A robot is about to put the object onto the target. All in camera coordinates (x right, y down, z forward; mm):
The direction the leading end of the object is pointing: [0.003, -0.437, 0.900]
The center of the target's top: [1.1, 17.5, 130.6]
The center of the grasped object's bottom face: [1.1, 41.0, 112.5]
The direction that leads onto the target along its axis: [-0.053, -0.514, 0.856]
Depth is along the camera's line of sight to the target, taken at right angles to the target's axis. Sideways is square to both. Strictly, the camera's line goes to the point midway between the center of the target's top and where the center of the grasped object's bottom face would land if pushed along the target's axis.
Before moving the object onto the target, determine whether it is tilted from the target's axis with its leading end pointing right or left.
Right

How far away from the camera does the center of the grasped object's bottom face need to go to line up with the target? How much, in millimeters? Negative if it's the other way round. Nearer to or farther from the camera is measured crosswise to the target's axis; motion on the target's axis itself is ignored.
-10.7

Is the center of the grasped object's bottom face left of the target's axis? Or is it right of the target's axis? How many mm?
Left, 2.2 mm

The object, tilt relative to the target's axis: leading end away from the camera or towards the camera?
Away
